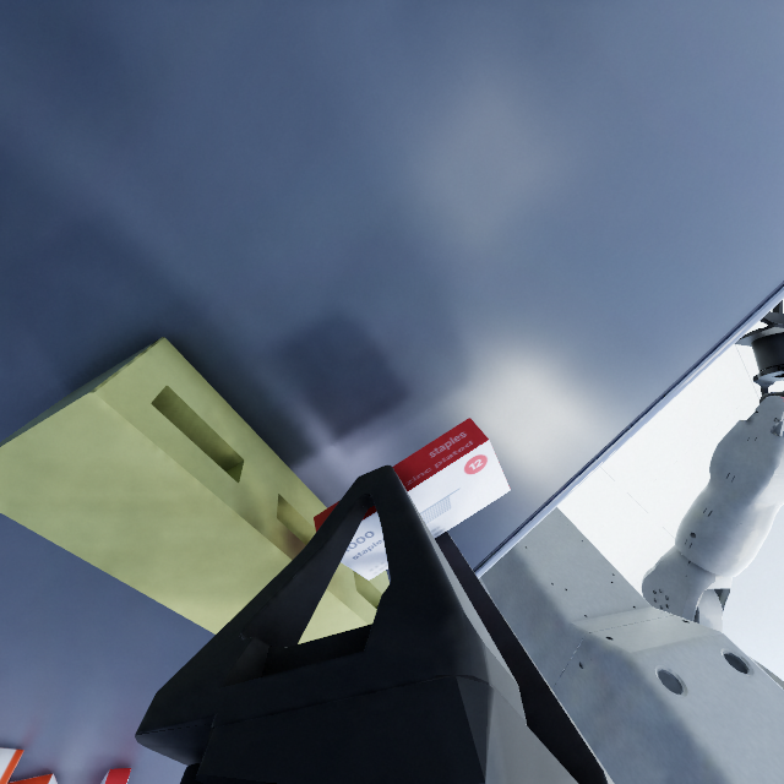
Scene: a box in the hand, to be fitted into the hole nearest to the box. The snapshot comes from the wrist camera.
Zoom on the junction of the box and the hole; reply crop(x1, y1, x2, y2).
crop(220, 390, 590, 760)
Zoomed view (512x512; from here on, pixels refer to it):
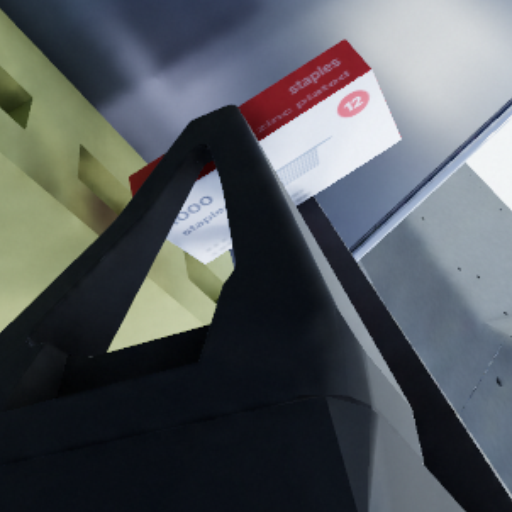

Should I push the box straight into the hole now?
Not yet. Twist the box 10 degrees clockwise, as seen from its rear end. Shift the box 13.4 mm toward the top of the picture and 5.6 mm further from the camera. Then push it straight in.

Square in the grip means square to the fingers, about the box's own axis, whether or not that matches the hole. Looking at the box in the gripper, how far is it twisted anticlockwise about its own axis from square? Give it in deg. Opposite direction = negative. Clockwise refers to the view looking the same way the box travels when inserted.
15

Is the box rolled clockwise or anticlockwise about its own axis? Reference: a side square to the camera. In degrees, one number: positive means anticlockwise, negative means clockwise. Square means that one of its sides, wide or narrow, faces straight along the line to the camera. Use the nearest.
-33
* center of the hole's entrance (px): [117, 196]
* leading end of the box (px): [168, 223]
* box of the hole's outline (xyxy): [77, 143, 153, 247]
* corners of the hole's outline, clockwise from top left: [80, 143], [150, 211], [153, 247], [77, 178]
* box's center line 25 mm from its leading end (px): [244, 174]
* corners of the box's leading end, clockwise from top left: [127, 176], [193, 225], [205, 265], [135, 220]
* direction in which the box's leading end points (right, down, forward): [-0.84, 0.54, 0.00]
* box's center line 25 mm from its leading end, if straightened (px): [245, 175]
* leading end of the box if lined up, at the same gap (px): [152, 175]
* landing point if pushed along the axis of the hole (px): [131, 245]
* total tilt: 1 degree
